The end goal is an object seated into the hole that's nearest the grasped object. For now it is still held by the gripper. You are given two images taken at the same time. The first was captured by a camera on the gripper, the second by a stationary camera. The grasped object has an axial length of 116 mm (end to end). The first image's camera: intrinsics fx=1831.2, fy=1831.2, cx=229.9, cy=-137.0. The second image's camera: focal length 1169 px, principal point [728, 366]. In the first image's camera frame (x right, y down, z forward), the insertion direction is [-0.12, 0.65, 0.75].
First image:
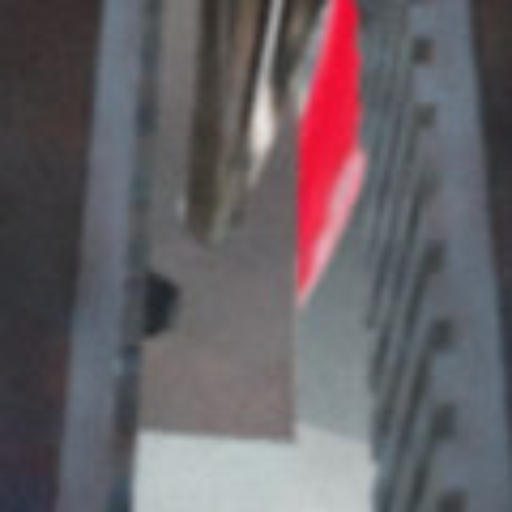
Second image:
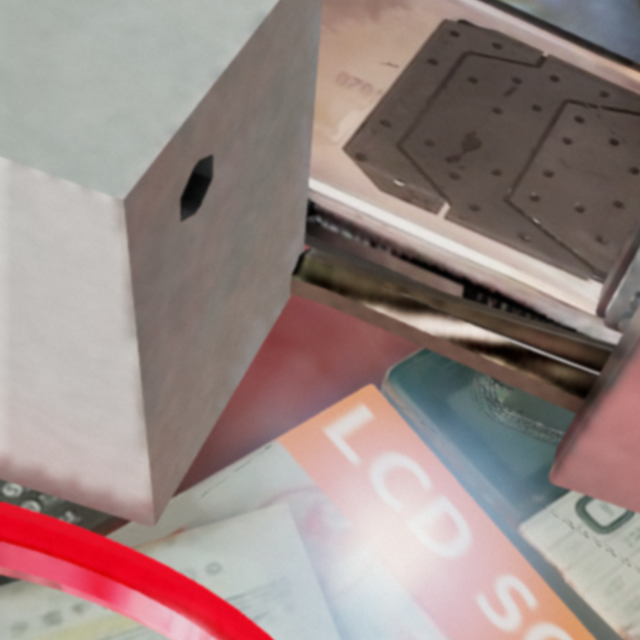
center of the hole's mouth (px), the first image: [134, 303]
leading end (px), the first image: [210, 220]
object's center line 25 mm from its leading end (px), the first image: [241, 43]
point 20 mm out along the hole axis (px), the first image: [153, 184]
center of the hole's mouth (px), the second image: [197, 187]
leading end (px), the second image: [298, 269]
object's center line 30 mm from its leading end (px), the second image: [562, 361]
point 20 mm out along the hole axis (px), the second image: [375, 252]
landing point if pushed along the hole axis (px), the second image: [174, 225]
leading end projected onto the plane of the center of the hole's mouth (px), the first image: [193, 297]

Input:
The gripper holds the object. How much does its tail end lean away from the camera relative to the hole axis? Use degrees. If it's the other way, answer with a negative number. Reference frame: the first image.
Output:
0

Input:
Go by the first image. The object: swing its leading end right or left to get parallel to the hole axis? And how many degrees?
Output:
left, 1°

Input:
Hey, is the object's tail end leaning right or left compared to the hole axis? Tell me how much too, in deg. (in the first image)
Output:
left, 1°

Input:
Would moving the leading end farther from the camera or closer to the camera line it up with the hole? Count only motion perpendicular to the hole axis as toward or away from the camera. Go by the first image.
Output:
closer

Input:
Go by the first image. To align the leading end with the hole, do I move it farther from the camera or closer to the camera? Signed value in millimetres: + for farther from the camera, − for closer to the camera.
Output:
-1.6

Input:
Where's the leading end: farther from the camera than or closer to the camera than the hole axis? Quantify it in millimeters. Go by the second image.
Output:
closer, 2.4 mm

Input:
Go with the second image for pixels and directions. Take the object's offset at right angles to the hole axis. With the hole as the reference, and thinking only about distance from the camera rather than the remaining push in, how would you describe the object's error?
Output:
Closer to the camera than the target
